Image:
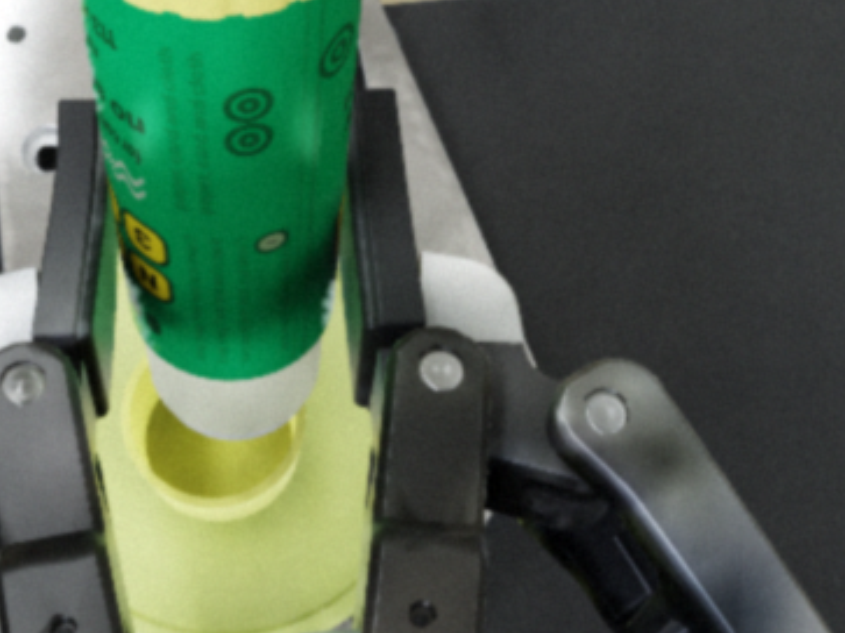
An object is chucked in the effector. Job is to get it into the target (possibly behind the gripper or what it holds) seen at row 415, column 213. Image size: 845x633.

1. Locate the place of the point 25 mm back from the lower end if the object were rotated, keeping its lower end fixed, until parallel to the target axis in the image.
(231, 337)
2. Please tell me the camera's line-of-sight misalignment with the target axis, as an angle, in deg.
10
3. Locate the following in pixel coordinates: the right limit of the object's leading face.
(312, 373)
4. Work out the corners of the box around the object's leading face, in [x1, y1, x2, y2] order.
[158, 308, 311, 442]
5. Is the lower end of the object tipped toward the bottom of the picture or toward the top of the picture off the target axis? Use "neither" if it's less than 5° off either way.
Down
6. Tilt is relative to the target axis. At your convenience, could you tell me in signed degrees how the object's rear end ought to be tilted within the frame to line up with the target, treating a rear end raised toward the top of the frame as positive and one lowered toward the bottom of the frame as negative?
-17°
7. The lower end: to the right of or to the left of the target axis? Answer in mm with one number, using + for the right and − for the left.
3.7
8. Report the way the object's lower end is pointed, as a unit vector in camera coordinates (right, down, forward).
[-0.04, 0.50, 0.86]
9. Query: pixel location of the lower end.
(235, 373)
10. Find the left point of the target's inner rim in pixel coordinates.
(129, 414)
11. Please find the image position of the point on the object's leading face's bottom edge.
(233, 442)
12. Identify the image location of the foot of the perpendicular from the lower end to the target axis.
(211, 408)
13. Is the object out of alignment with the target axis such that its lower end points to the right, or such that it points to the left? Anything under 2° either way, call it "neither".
neither
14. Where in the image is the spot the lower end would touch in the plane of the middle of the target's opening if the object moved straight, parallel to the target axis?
(236, 381)
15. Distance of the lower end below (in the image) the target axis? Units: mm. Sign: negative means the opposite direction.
-5.8
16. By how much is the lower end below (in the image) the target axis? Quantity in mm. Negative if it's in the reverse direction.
-5.8
